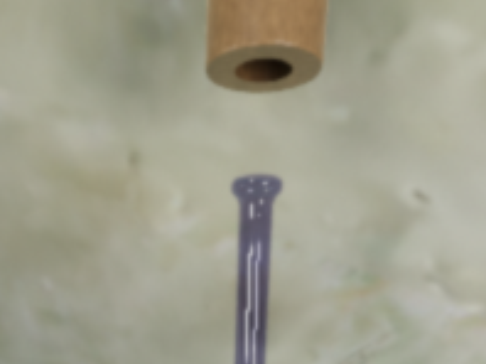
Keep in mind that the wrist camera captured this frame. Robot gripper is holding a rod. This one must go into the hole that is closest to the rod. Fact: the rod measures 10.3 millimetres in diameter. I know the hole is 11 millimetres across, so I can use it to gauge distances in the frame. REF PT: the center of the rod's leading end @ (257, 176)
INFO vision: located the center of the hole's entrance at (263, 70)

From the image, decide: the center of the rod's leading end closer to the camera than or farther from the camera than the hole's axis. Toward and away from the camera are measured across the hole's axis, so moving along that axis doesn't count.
Closer

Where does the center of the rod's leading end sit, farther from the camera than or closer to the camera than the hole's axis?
Closer
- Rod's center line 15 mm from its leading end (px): (253, 261)
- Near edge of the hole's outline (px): (264, 58)
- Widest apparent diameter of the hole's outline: 58 px
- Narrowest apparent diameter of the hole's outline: 24 px
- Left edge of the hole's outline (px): (234, 72)
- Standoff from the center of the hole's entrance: 19 mm
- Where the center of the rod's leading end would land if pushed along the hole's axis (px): (262, 60)
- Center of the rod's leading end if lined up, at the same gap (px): (257, 182)
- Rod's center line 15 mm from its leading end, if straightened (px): (253, 261)
